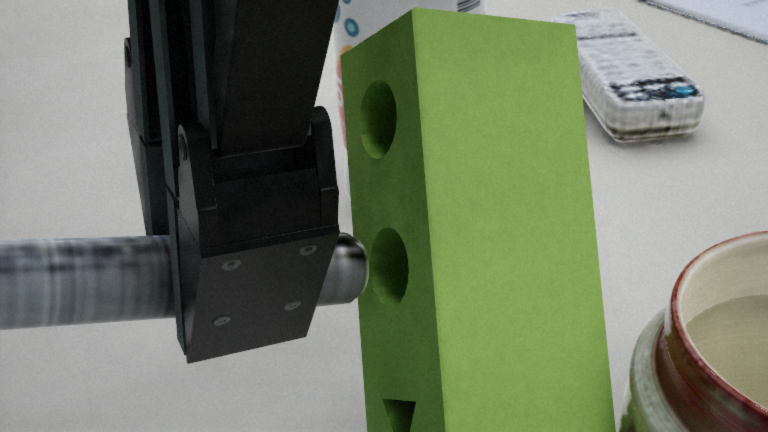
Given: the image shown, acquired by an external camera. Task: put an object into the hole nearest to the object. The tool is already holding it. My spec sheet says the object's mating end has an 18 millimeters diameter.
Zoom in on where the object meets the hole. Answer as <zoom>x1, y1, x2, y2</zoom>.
<zoom>110, 30, 460, 380</zoom>
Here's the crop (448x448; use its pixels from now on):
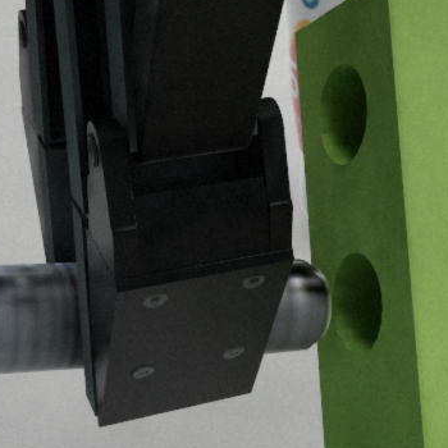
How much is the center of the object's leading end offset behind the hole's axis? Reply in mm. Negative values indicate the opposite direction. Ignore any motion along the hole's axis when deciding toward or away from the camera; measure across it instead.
3.1
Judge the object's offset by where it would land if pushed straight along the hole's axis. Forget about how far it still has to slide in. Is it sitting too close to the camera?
No
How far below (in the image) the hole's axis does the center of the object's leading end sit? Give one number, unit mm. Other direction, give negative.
-0.3
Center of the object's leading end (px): (314, 303)
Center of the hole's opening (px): (356, 303)
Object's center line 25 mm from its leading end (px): (187, 310)
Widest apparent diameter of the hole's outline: 102 px
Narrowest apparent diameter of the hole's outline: 49 px
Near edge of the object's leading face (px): (334, 302)
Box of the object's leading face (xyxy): [296, 263, 333, 344]
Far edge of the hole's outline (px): (332, 304)
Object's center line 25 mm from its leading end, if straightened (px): (186, 309)
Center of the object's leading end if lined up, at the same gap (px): (322, 305)
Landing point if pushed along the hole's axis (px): (348, 302)
